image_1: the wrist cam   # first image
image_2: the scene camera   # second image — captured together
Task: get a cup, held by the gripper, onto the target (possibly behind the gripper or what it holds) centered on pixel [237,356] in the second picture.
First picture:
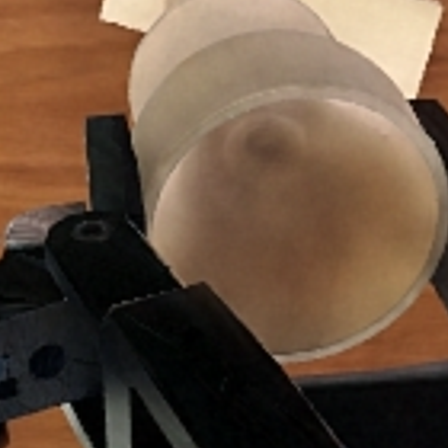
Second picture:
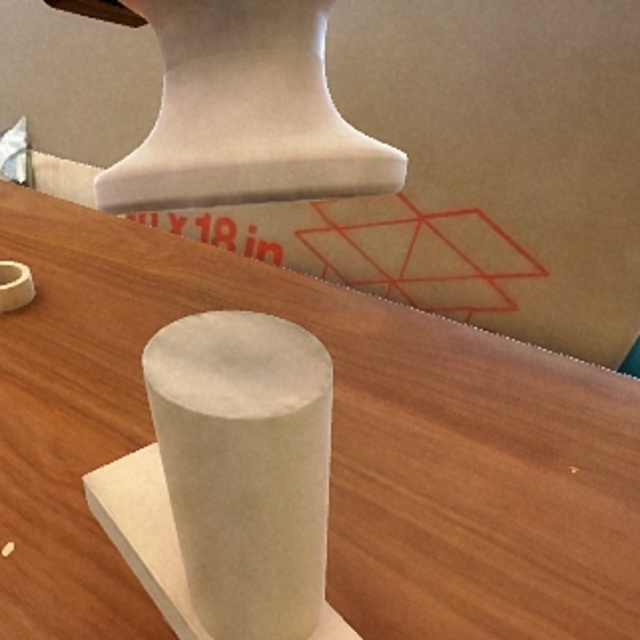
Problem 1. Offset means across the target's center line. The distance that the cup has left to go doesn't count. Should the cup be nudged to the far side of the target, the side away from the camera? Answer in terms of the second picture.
No
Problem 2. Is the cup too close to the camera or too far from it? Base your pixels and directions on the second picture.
Too far
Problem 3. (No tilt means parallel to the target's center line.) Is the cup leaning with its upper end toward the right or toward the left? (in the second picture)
Its upper end is leaning toward the left.
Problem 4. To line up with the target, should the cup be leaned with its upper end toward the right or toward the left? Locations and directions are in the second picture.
Its upper end should be leaned toward the right.
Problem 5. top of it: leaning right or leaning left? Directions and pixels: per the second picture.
left
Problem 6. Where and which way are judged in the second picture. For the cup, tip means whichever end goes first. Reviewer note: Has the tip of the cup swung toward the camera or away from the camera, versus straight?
The tip has swung 18.0° toward the camera.
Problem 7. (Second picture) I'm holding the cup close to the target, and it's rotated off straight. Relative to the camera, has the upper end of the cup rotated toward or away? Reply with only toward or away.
away
